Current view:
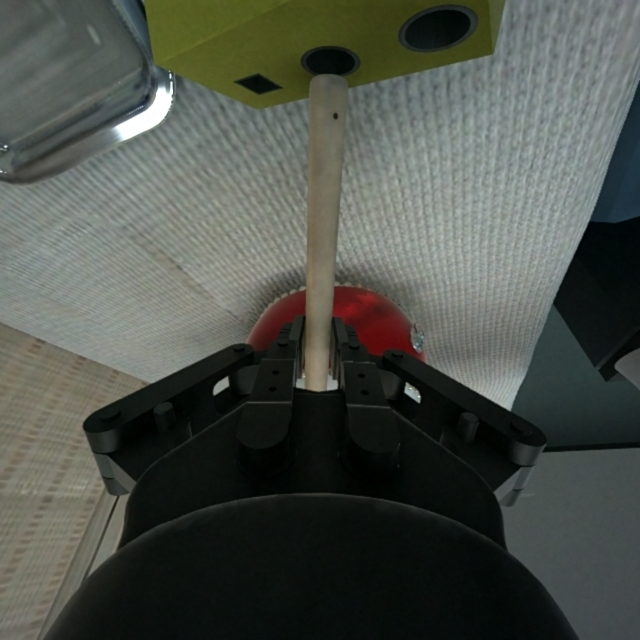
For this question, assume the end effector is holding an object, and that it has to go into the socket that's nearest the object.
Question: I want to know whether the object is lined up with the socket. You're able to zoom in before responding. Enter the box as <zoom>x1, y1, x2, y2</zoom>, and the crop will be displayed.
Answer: <zoom>220, 20, 470, 270</zoom>
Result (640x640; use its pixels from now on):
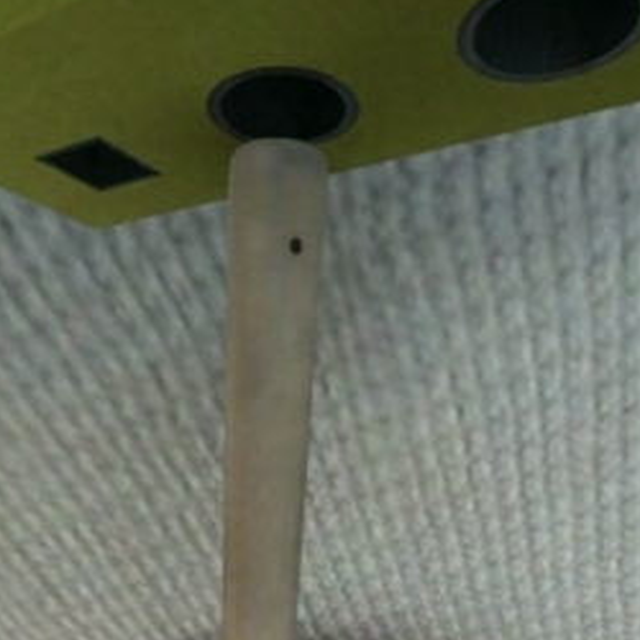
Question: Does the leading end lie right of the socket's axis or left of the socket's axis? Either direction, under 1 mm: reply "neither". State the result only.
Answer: neither
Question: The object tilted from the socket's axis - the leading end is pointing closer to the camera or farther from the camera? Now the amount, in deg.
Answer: Closer, 6°
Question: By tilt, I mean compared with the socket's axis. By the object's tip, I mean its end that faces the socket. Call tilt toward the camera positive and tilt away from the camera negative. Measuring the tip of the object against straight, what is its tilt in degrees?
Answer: +6°
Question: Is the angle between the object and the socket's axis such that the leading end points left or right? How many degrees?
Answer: Right, 1°
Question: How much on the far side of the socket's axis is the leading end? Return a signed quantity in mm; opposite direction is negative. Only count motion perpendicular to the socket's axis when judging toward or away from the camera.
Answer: 4
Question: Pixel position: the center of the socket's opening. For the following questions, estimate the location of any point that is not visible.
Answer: (283, 111)
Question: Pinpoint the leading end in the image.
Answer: (279, 150)
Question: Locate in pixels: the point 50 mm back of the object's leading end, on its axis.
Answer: (264, 496)
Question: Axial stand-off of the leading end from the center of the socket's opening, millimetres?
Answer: 3 mm
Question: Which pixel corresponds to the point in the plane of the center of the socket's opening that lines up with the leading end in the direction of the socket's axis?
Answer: (280, 125)
